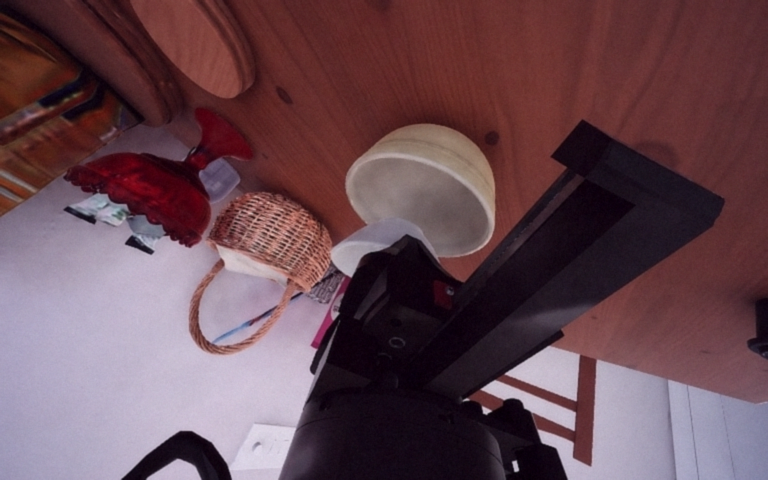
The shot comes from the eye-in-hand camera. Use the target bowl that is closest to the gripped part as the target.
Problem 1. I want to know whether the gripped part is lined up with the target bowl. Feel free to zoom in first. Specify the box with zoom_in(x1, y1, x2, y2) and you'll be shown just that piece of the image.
zoom_in(280, 50, 560, 330)
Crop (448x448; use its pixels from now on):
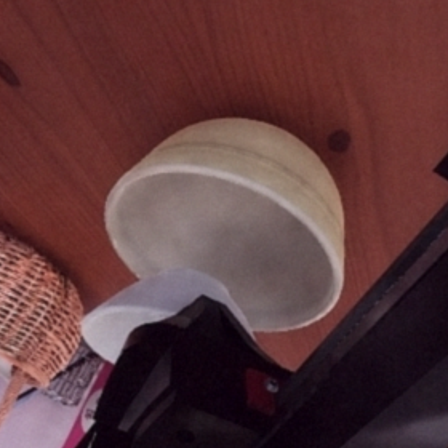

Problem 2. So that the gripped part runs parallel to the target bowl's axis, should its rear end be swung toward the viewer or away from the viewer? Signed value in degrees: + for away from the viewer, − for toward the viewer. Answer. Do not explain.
3

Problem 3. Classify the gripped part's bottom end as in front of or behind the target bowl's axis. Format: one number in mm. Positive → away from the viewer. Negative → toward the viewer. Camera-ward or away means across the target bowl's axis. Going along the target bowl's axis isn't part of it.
15.7

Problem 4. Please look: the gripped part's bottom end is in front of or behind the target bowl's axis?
behind

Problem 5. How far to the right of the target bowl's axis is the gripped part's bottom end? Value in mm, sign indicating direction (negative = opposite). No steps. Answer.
-3.9

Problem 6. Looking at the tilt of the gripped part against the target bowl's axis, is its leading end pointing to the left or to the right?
left

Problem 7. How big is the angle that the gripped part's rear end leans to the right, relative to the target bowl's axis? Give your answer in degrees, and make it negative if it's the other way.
8
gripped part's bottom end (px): (191, 291)
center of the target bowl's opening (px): (212, 266)
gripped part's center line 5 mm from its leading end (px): (188, 300)
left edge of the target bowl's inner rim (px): (109, 218)
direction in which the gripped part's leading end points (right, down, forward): [0.28, -0.84, 0.47]
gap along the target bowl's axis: 9.1 mm
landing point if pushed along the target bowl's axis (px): (197, 277)
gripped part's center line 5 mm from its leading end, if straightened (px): (187, 299)
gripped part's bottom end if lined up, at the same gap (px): (205, 280)
